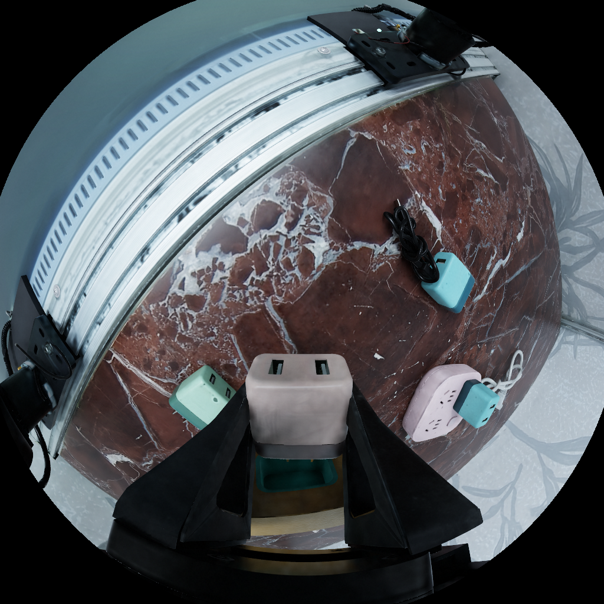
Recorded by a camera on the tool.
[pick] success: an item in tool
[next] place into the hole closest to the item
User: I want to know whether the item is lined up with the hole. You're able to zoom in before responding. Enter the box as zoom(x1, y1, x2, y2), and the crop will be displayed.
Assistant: zoom(200, 310, 400, 510)
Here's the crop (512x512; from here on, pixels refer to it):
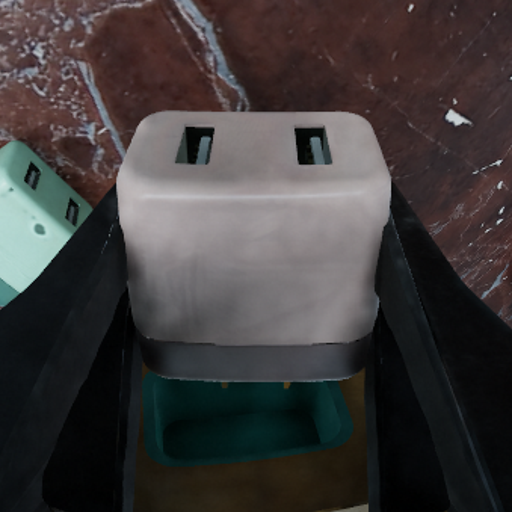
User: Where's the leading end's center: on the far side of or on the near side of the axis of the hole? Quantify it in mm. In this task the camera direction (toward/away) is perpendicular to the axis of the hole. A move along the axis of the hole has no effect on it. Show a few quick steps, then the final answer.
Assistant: Leading end at (255, 380), hole at (244, 407)
Gap along the axis ≈ 18.5 mm
Pushed straight in, it lands at (254, 422)
Its miss has a component of 15.5 px to the near side
Scale that way ≈ 3.25 px/mm
Offset = 15.5 / 3.25 = 4.8 mm
Answer: near side, 4.8 mm
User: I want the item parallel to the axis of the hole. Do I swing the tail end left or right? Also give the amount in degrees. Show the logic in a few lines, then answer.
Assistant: Leading end at (255, 380)
50 mm back along its center line: (254, 201)
If it were straight, that would be at (261, 200)
The difference has a component of 7.4 px left
At about 6.18 px/mm, that's 7.4 / 6.18 = 1.2 mm
Its tail end leans asin(1.2 / 50) = 1° that way, so its leading end points right
Answer: right, 1°
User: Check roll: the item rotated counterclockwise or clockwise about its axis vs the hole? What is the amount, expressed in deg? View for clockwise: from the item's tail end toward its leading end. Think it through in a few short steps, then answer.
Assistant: Across its leading end, its midline runs from (222, 379) to (289, 380)
Matched to the hole, that would run from (222, 384) to (288, 375)
So it's rolled about 10° clockwise
Answer: clockwise, 10°
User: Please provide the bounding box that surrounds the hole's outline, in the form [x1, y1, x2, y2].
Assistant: [152, 354, 346, 461]
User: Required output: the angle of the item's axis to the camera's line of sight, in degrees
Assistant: 36°
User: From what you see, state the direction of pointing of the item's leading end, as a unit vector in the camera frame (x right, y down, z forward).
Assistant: [0.00, 0.97, 0.23]
